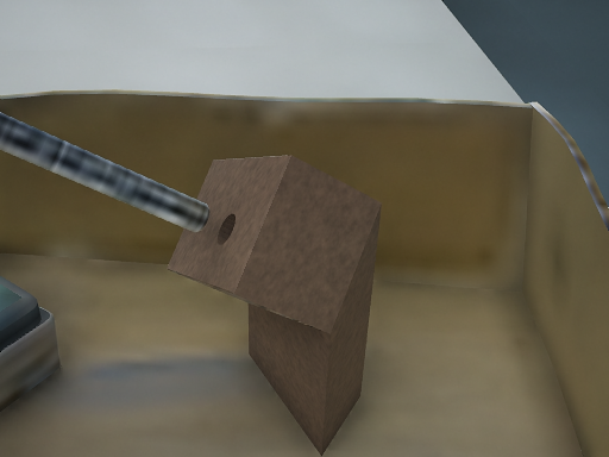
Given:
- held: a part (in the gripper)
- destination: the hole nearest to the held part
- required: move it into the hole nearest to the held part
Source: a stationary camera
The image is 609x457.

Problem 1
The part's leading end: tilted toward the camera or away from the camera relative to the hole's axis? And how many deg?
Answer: 4° toward

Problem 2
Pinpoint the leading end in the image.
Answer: [204, 219]

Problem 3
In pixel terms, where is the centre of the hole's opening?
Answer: [226, 229]

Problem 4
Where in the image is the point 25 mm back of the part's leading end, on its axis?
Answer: [112, 179]

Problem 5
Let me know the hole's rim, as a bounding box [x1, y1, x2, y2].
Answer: [217, 213, 235, 245]

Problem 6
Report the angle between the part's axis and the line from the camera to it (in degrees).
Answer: 75

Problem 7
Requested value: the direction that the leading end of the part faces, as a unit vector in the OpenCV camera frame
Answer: [0.84, 0.38, 0.38]

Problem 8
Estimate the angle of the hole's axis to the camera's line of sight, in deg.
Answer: 69

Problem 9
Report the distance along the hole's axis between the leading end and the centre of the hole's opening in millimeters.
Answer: 5.8 mm

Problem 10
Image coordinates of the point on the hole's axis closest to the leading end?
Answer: [206, 220]

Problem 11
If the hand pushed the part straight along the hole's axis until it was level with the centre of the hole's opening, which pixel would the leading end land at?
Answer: [223, 228]
